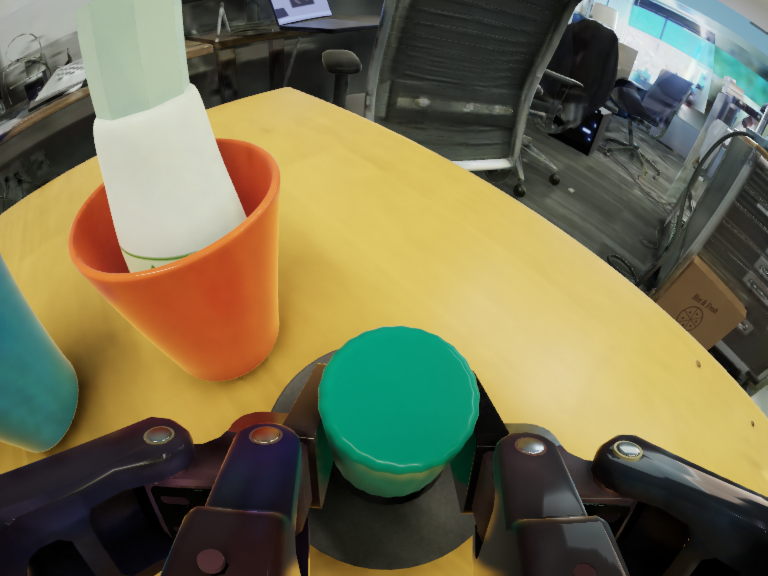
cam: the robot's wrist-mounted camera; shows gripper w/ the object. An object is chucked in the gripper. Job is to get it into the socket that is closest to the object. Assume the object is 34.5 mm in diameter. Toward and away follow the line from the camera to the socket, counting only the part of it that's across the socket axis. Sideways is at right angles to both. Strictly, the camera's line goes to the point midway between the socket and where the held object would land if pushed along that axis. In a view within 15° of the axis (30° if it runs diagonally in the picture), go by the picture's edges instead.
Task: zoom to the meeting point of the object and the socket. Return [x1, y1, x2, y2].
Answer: [250, 360, 450, 560]
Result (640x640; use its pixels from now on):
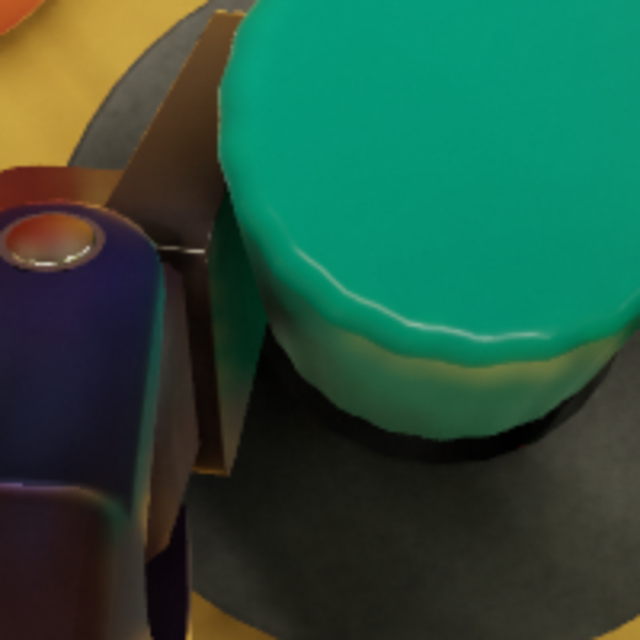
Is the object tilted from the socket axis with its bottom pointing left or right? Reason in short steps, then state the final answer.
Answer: Bottom at (446, 260)
30 mm back along its center line: (472, 145)
If it were straight, that would be at (496, 152)
The difference has a component of 24.6 px left
At about 14.63 px/mm, that's 24.6 / 14.63 = 1.7 mm
Its top leans asin(1.7 / 30) = 3° that way, so its bottom points right
=> Right
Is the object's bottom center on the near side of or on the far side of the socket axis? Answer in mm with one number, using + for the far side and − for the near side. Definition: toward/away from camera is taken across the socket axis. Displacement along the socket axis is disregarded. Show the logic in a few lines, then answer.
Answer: Bottom at (446, 260), socket at (442, 276)
Gap along the axis ≈ 4.5 mm
Pushed straight in, it lands at (440, 272)
Its miss has a component of 3.4 px to the far side
Scale that way ≈ 9.77 px/mm
Offset = 3.4 / 9.77 = 0.3 mm
=> 0.3
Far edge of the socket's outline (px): (515, 119)
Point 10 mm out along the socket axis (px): (455, 250)
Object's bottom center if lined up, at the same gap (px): (448, 265)
